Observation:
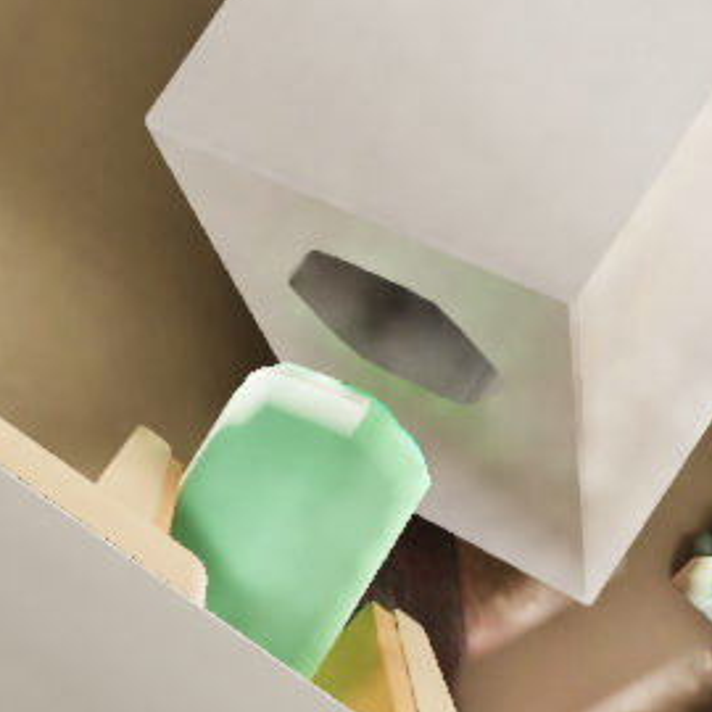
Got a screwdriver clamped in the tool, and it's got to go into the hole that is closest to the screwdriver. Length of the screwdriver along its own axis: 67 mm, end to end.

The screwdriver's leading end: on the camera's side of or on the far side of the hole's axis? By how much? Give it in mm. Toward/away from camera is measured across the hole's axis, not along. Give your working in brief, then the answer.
Leading end at (342, 416), hole at (392, 332)
Gap along the axis ≈ 6.2 mm
Pushed straight in, it lands at (373, 370)
Its miss has a component of 42.0 px away from the camera
Scale that way ≈ 2.94 px/mm
Offset = 42.0 / 2.94 = 14.3 mm
So: far side, 14.3 mm
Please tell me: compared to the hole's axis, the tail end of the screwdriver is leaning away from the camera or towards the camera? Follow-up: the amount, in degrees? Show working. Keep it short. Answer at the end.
If it were straight, the screwdriver would be seen about 76° from end-on
It's seen about 66° from end-on
Its tail end leans 76 - 66 = 10° towards the camera, so its leading end points away from the camera
So: towards, 10 deg
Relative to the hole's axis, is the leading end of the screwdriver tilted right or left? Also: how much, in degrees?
left, 2 deg
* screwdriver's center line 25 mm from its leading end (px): (226, 603)
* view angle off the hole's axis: 72 deg
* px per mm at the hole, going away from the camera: 3.3
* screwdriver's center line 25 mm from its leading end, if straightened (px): (217, 604)
